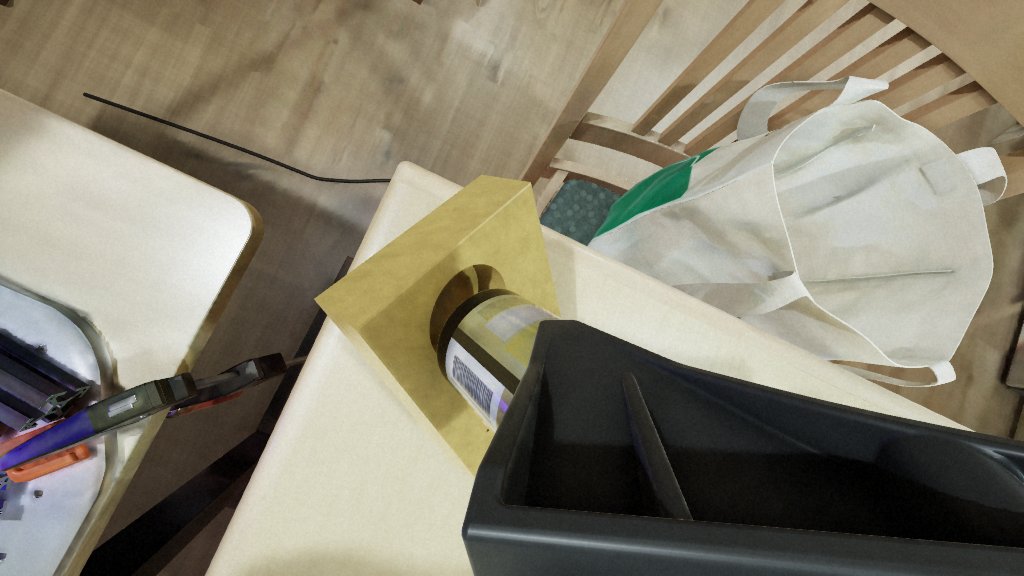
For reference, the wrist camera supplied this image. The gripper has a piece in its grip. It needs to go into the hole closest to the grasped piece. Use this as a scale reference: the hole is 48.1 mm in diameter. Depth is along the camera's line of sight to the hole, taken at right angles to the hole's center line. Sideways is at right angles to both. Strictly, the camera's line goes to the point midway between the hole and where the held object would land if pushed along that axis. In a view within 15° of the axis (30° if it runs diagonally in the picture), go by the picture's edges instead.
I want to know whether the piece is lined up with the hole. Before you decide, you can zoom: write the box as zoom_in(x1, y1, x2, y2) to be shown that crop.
zoom_in(360, 220, 590, 450)
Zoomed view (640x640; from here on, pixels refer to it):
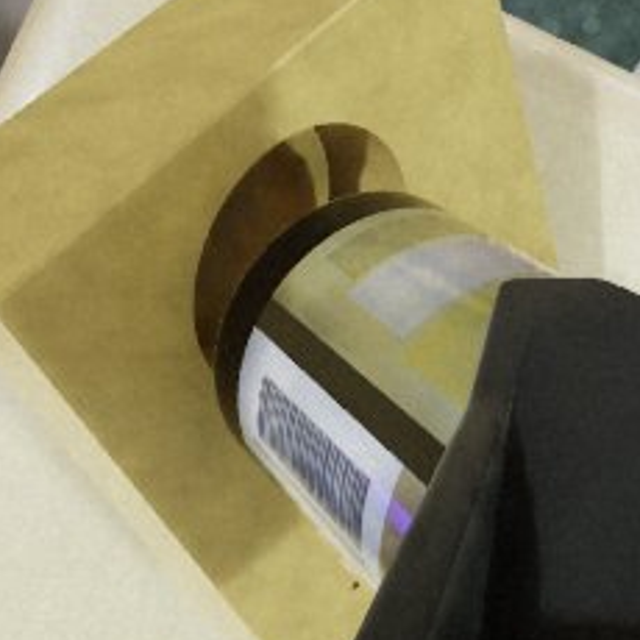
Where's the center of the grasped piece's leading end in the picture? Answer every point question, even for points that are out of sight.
[346, 327]
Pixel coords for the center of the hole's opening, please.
[311, 262]
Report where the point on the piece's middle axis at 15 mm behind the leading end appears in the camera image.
[399, 370]
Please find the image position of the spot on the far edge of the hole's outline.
[385, 302]
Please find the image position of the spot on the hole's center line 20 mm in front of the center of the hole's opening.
[399, 305]
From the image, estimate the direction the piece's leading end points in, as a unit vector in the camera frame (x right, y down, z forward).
[-0.57, -0.31, 0.76]
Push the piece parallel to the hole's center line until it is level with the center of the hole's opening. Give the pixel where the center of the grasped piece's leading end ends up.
[287, 296]
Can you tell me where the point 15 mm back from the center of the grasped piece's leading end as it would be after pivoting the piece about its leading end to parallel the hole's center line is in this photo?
[418, 365]
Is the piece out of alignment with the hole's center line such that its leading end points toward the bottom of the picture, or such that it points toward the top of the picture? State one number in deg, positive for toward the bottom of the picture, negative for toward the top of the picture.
-6.9
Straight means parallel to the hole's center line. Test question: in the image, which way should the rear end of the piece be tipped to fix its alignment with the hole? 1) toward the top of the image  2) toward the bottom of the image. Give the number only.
1
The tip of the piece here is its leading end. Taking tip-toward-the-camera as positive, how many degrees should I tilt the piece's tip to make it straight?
12.5 degrees
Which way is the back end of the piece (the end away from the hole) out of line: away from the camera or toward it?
Toward it
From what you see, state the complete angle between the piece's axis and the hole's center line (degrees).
14.3 degrees
